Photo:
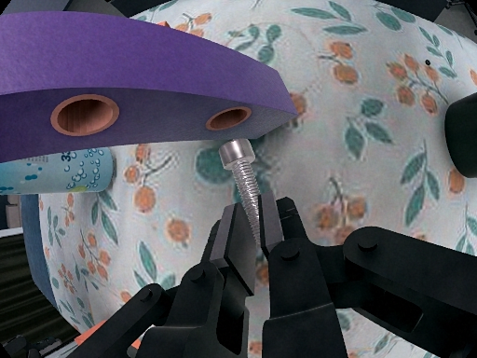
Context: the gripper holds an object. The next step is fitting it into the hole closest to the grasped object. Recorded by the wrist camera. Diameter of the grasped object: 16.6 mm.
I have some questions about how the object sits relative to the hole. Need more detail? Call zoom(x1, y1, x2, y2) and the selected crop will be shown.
zoom(150, 90, 300, 240)
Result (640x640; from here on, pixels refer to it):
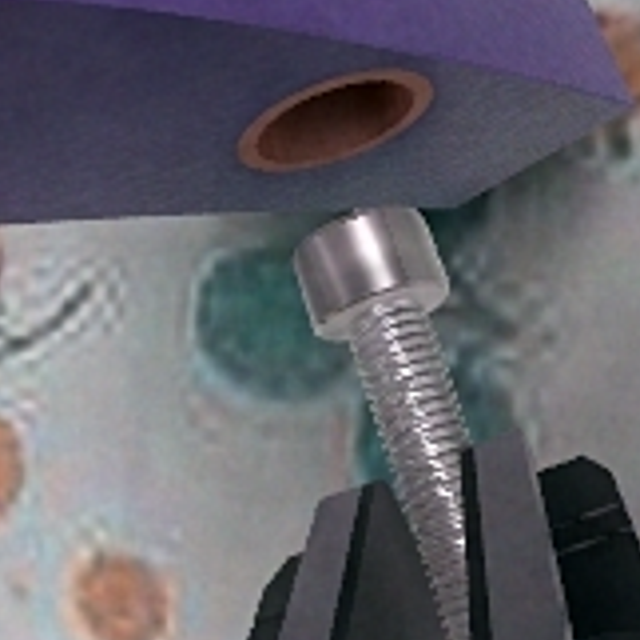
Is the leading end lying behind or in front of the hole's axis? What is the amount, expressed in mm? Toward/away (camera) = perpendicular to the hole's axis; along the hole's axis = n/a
Behind, 0.8 mm
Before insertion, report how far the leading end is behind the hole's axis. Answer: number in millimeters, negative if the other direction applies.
0.8
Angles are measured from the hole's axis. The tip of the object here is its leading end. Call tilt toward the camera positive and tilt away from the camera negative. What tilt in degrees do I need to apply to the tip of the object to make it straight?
+7°
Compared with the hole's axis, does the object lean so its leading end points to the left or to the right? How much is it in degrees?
0 degrees
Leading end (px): [357, 237]
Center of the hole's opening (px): [336, 124]
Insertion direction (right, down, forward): [-0.32, -0.94, 0.09]
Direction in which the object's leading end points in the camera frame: [-0.31, -0.93, 0.21]
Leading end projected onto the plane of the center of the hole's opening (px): [320, 132]
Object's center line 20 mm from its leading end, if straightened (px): [411, 394]
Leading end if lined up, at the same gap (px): [373, 229]
